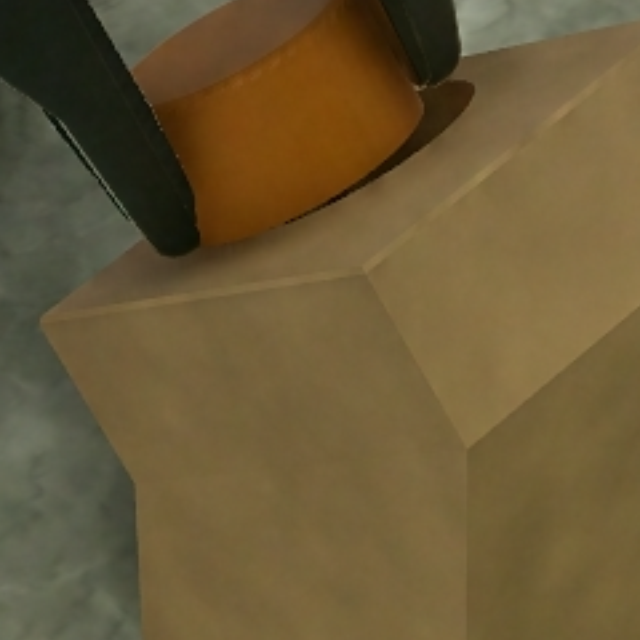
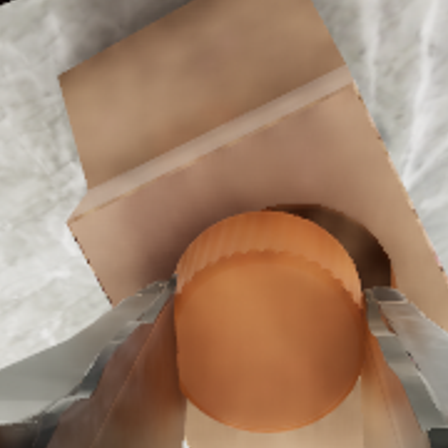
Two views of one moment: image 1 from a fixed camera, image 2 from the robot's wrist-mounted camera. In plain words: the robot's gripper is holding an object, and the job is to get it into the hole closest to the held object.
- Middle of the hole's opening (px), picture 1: (348,157)
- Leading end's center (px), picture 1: (299,168)
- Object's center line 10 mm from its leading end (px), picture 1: (252,85)
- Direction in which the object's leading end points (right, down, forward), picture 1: [0.46, 0.83, 0.32]
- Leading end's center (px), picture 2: (265,300)
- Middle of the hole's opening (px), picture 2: (297,297)
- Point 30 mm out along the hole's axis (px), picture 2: (300,379)
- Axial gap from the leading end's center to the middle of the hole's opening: 1.6 mm
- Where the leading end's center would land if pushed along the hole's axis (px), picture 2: (265,296)
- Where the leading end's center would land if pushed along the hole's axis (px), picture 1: (307,182)

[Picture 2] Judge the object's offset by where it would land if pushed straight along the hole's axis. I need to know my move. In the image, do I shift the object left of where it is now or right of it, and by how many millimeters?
Right of it, 4.8 mm

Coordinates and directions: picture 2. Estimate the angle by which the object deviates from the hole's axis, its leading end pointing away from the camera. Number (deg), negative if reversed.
-4
